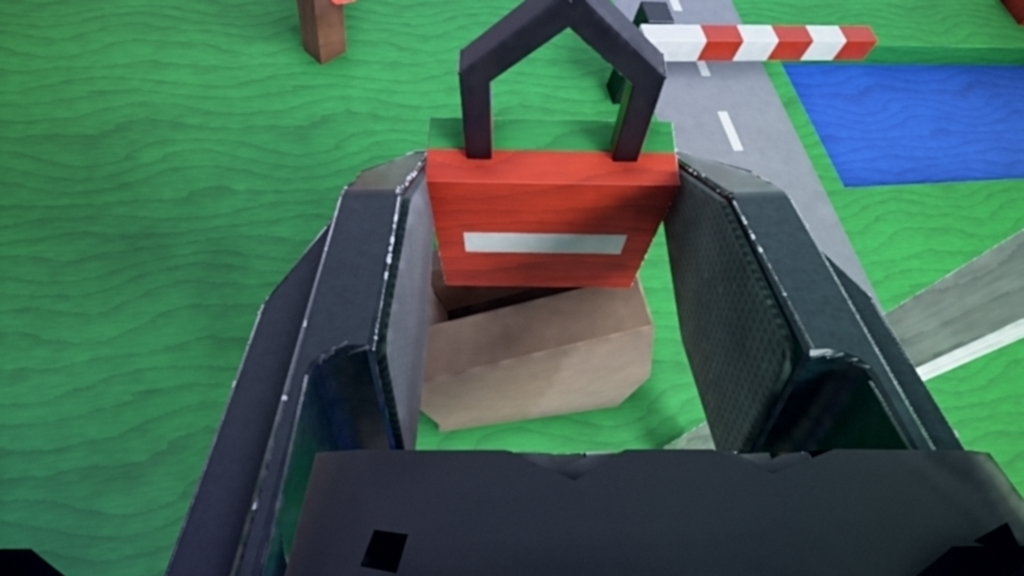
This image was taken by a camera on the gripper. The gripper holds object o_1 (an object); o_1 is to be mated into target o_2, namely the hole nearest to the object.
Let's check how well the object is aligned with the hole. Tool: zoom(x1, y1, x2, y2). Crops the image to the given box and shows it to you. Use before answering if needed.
zoom(260, 0, 830, 570)
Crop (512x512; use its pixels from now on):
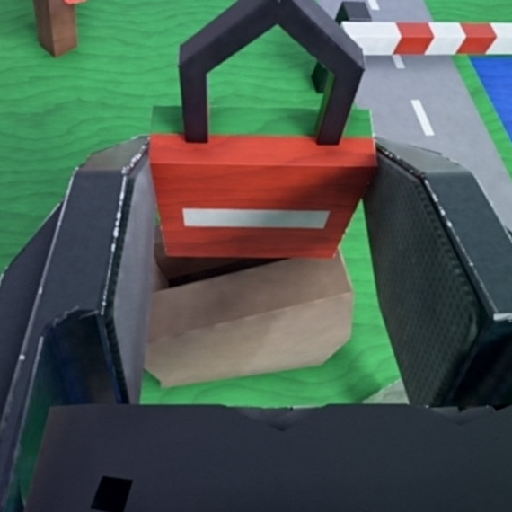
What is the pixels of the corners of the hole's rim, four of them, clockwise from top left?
(144, 245), (293, 207), (307, 254), (151, 293)
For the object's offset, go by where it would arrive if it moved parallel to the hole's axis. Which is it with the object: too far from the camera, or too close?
Too close to the camera, 3.4 mm.
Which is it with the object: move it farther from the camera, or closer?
Move it farther from the camera, 3.4 mm.
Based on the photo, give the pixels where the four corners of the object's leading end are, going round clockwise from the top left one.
(169, 210), (329, 212), (333, 259), (166, 256)
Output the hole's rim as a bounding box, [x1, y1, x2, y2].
[144, 207, 307, 293]
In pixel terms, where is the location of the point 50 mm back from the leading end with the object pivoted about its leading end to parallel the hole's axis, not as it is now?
(205, 84)
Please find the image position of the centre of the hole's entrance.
(223, 250)
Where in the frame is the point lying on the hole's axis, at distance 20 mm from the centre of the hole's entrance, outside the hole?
(206, 210)
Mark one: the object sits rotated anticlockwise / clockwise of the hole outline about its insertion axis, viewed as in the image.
clockwise
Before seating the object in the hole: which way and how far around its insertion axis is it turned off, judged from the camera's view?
clockwise 11.5°
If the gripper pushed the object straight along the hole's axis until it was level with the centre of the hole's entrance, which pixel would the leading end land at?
(255, 251)
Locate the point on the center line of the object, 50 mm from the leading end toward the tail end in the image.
(268, 85)
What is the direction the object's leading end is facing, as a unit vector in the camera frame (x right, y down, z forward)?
[-0.02, 0.40, 0.92]
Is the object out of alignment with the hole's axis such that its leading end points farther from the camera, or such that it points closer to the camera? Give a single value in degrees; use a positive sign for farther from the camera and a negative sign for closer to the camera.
4.3
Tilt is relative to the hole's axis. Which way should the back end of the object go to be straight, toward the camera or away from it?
Away from the camera, by 4.3°.
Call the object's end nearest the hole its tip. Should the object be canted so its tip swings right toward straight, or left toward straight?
Right
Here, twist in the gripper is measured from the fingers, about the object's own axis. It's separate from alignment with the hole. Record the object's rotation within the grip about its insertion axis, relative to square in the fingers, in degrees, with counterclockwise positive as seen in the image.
-1.5°
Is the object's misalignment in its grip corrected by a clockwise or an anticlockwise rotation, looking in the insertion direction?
Anticlockwise
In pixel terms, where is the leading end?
(249, 234)
